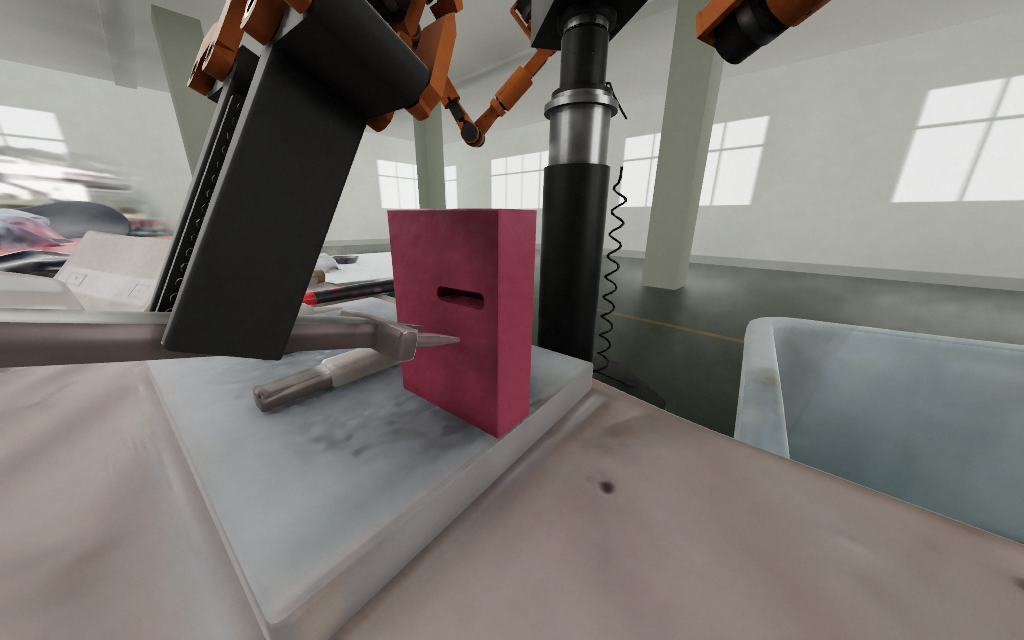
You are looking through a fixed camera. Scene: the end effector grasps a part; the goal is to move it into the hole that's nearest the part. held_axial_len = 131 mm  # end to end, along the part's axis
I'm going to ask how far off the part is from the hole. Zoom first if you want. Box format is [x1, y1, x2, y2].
[230, 210, 480, 460]
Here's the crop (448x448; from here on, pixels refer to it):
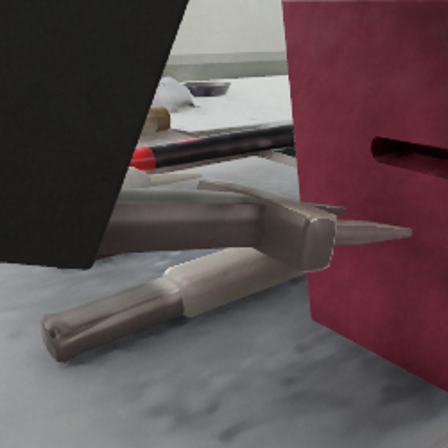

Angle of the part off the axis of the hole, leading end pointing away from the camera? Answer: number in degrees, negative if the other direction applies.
6

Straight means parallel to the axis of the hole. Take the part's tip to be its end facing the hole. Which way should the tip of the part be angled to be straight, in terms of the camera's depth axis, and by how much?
Toward the camera, 6°

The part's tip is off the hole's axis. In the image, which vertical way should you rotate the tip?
Up

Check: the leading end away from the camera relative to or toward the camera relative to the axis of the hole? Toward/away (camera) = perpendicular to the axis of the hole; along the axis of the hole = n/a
Away

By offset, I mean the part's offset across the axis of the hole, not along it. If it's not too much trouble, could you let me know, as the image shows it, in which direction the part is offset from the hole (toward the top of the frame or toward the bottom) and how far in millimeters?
Toward the bottom of the frame, 13.2 mm

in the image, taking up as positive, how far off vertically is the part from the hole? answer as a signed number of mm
-13.2 mm
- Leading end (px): x=375, y=221
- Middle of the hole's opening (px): x=410, y=156
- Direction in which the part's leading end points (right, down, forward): [0.58, 0.02, 0.81]
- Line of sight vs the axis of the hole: 49°
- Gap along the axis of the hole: 9.6 mm
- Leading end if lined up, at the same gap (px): x=381, y=163
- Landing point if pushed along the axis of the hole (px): x=404, y=211
